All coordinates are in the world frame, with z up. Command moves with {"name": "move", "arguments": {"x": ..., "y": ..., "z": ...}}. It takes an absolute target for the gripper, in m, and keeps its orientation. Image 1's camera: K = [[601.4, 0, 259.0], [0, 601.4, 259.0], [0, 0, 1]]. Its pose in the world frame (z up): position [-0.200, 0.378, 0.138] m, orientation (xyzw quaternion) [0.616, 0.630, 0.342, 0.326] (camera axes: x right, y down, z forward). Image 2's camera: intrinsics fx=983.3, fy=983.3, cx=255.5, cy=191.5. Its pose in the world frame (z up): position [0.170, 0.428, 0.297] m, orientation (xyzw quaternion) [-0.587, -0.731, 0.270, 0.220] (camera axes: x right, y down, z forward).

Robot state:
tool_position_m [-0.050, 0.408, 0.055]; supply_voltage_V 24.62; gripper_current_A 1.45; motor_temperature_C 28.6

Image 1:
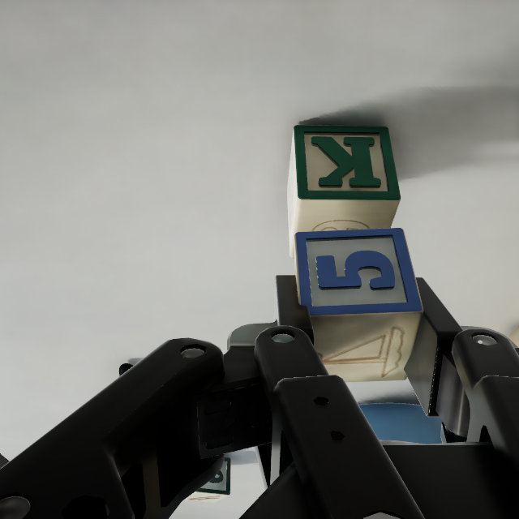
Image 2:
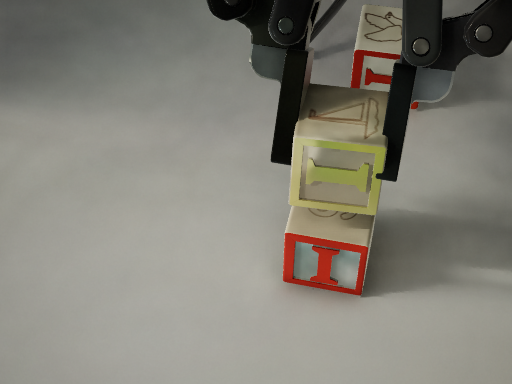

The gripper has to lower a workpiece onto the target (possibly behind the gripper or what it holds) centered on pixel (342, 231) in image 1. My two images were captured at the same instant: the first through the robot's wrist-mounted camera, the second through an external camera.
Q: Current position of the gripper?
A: [-0.050, 0.408, 0.055]
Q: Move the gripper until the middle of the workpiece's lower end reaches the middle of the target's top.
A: {"name": "move", "arguments": {"x": -0.050, "y": 0.408, "z": 0.042}}
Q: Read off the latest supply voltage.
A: 24.62 V
